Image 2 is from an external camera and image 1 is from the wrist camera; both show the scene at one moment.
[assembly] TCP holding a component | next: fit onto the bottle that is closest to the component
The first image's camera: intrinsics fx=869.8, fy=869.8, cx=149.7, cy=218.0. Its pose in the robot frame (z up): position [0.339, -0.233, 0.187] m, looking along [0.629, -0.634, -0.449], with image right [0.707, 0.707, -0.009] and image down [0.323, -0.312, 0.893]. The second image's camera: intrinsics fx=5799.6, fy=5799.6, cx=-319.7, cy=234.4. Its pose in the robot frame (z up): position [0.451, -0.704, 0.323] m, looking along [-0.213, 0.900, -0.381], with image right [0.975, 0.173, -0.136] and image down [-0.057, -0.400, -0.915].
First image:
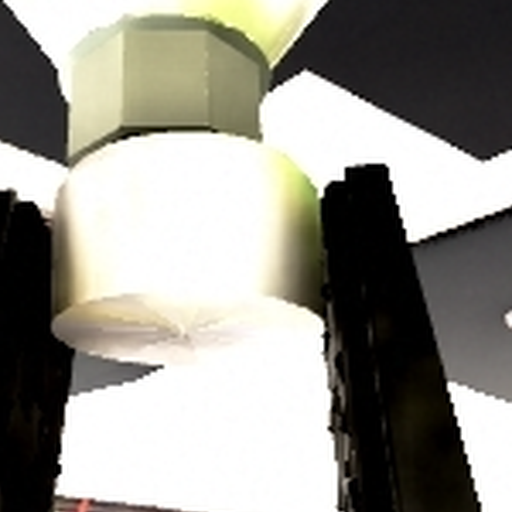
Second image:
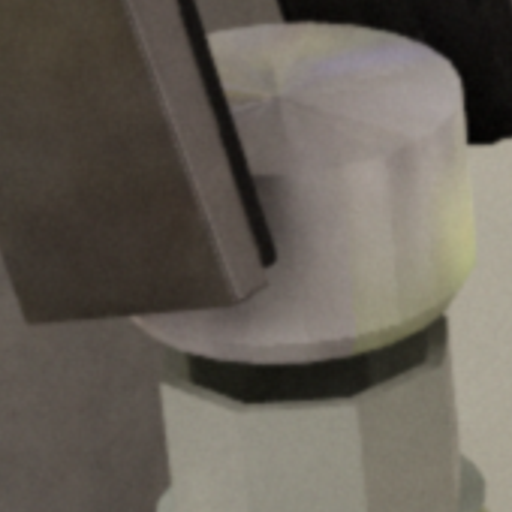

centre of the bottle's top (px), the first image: (166, 177)
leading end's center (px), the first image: (186, 188)
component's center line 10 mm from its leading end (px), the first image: (186, 274)
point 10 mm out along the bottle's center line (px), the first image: (166, 256)
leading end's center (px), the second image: (292, 287)
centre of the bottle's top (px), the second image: (303, 348)
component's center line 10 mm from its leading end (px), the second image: (284, 171)
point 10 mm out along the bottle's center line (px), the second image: (291, 230)
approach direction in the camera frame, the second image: [0.14, 0.91, 0.38]
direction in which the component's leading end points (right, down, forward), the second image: [0.11, 0.90, 0.43]
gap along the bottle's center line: 3.4 mm
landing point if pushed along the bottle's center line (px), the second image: (296, 327)
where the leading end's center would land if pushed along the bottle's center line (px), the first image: (186, 162)
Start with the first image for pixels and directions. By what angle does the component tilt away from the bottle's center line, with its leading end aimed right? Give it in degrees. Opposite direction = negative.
0.4
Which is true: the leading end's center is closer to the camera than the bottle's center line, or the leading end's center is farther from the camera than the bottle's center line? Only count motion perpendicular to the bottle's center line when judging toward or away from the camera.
closer
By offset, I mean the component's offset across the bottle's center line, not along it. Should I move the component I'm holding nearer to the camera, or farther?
I should move it farther.
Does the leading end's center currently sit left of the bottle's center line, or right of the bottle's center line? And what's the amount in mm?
2.3 mm right
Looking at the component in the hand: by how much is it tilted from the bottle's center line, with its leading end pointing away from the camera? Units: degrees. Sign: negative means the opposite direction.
-3.4
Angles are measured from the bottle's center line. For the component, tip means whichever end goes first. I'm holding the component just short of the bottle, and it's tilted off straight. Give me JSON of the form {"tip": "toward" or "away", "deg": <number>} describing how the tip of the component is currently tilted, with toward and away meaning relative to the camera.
{"tip": "toward", "deg": 3.4}
